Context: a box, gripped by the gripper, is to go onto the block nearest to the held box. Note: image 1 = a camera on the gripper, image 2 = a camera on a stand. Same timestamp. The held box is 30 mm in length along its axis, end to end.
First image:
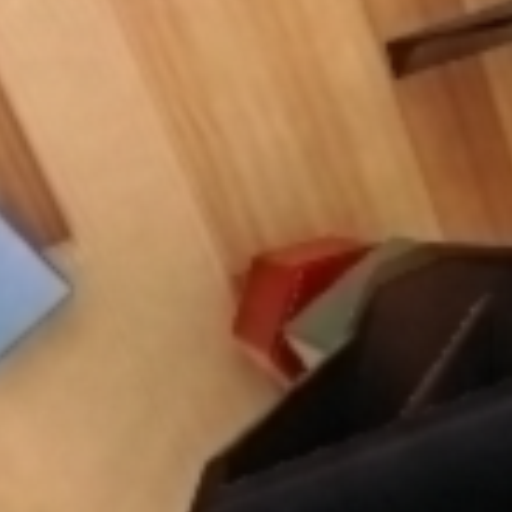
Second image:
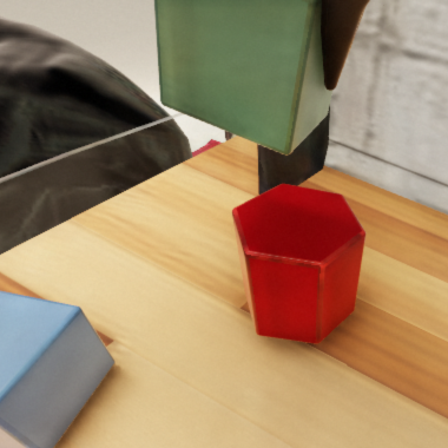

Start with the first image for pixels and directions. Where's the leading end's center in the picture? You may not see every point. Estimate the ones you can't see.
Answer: (374, 338)
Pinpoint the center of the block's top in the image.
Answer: (359, 333)
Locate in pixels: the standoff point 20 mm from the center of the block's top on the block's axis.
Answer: (393, 346)
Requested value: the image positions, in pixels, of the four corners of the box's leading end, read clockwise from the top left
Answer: (278, 328), (392, 231), (459, 346), (356, 440)
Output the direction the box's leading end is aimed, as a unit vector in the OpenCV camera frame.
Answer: [-0.51, -0.24, 0.83]
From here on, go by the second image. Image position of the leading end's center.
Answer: (253, 112)
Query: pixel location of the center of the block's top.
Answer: (299, 219)
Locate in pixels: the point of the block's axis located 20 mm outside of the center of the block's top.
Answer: (298, 161)
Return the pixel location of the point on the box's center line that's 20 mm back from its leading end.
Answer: (262, 18)
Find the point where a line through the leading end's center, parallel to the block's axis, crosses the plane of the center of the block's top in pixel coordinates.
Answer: (263, 222)
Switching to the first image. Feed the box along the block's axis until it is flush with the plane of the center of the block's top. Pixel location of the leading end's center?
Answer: (318, 316)
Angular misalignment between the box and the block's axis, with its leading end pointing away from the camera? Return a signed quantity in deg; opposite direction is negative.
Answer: -10
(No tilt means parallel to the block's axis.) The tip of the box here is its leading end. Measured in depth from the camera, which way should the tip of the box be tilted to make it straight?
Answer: Away from the camera
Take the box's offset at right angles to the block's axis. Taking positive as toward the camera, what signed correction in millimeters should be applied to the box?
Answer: -10.7 mm
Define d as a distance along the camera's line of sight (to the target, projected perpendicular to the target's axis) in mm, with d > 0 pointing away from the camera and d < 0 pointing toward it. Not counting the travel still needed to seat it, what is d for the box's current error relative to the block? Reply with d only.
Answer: -10.7
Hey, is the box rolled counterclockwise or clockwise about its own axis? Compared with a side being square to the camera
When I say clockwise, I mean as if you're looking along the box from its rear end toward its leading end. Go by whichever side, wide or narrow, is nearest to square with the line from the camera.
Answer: Clockwise
